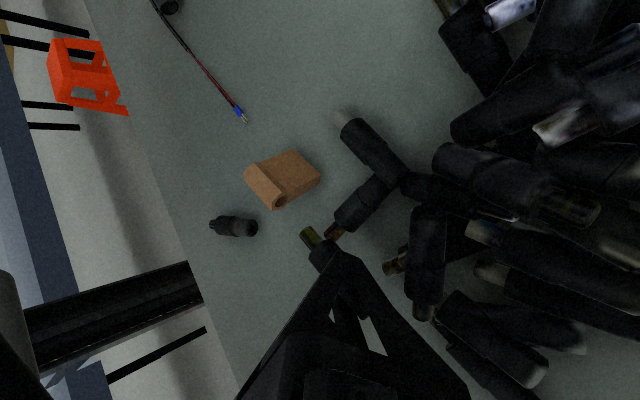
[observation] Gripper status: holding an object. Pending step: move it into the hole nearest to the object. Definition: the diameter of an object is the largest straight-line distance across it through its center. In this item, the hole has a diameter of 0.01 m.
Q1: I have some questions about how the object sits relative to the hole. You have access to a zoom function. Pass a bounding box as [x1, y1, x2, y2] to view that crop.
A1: [230, 190, 330, 290]
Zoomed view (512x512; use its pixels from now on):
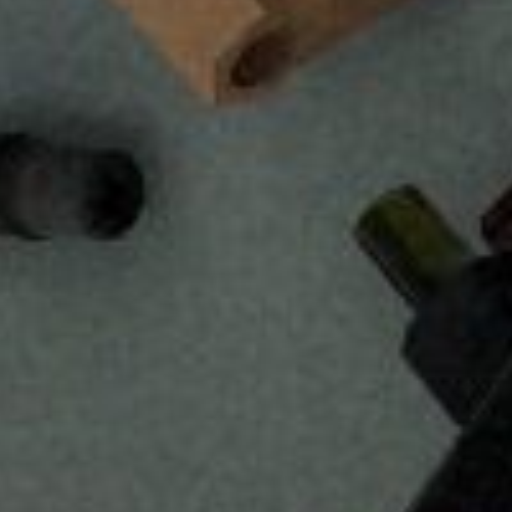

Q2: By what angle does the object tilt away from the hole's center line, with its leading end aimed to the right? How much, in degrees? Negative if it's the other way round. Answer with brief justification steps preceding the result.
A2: Leading end at (383, 211)
20 mm back along its center line: (495, 342)
If it were straight, that would be at (500, 337)
The difference has a component of 7.0 px to the left
At about 9.32 px/mm, that's 7.0 / 9.32 = 0.8 mm
Its rear end leans asin(0.8 / 20) = 2° that way, so its leading end points to the right
So: 2

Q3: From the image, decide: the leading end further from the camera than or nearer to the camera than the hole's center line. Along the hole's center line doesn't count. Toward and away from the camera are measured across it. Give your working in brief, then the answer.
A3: Leading end at (383, 211), hole at (263, 58)
Gap along the axis ≈ 26.5 mm
Pushed straight in, it lands at (245, 61)
Its miss has a component of 10.3 px nearer to the camera
Scale that way ≈ 4.06 px/mm
Offset = 10.3 / 4.06 = 2.5 mm
So: nearer
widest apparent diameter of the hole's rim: 81 px
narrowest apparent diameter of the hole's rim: 39 px
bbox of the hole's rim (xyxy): [230, 27, 296, 88]
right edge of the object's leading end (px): (415, 183)
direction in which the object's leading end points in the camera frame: [-0.62, -0.66, 0.42]
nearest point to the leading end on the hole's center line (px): (401, 205)
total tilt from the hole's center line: 2°
